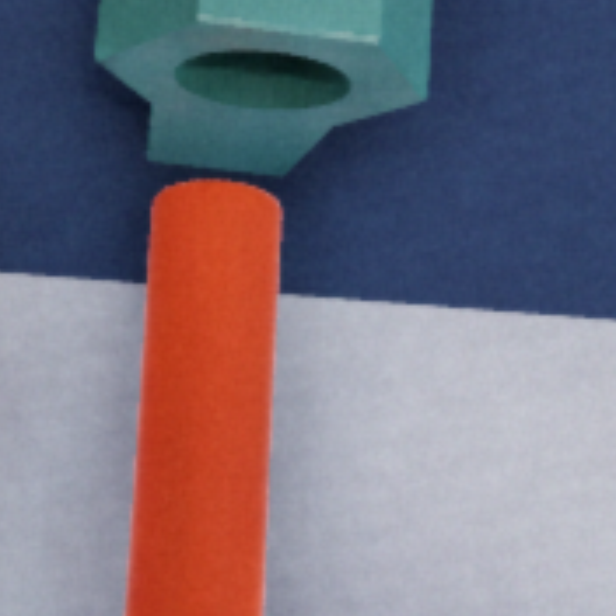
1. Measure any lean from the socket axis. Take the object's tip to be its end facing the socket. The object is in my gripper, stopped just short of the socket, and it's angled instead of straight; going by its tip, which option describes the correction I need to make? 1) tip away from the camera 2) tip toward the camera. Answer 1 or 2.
2

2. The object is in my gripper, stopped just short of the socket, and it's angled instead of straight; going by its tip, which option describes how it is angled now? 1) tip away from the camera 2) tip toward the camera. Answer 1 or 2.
1

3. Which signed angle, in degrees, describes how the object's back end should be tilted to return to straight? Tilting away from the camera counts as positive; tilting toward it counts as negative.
+5°

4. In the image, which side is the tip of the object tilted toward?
Left

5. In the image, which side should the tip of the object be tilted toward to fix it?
Right

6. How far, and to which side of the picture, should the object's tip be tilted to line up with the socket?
2° to the right

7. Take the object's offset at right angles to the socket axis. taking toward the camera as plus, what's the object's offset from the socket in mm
-5 mm

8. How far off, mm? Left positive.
3 mm
